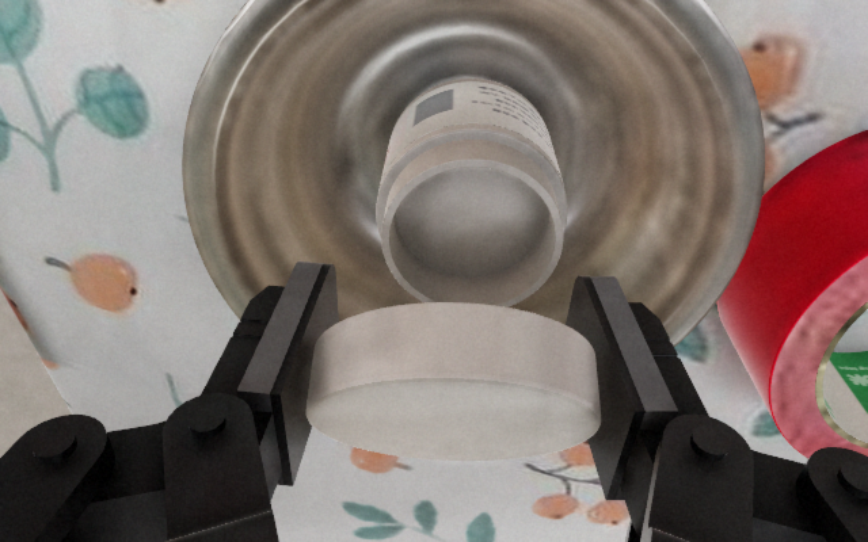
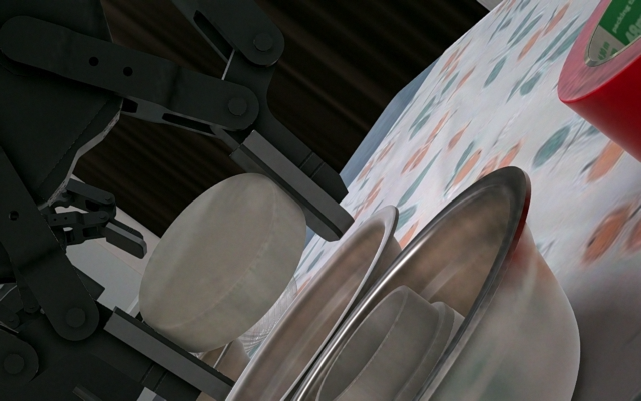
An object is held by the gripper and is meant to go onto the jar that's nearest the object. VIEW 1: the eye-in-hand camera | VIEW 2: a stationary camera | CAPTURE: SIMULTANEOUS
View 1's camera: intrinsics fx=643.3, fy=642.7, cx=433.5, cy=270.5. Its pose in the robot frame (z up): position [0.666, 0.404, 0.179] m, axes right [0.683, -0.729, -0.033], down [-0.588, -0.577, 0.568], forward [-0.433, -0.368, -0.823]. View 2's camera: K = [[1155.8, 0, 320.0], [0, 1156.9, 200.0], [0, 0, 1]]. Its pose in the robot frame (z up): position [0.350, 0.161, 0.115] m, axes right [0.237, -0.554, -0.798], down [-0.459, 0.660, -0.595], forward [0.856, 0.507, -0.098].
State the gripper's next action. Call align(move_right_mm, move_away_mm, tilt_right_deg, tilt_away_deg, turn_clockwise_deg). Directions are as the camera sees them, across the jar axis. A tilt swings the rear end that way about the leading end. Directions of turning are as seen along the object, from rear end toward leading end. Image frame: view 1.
align(4.0, -0.5, 1, -26, 0)

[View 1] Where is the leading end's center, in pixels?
x=453, y=362

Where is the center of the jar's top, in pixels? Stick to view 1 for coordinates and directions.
x=471, y=243

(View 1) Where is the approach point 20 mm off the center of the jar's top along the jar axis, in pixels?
x=473, y=293

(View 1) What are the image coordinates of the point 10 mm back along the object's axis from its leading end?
x=452, y=416

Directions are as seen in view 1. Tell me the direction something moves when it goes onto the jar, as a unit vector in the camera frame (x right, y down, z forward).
[0.03, -0.57, 0.82]

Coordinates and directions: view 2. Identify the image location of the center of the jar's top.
x=360, y=347

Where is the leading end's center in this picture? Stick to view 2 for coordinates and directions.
x=235, y=272

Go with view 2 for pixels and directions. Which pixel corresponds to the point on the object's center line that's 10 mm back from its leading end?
x=210, y=252

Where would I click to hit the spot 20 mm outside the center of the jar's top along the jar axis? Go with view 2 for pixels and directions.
x=303, y=305

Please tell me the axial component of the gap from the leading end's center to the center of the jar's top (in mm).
40.6 mm

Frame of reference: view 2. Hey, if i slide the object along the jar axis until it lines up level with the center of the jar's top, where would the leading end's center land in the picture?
x=353, y=358

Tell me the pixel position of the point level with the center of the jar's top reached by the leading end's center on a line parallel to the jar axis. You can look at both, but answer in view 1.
x=454, y=245
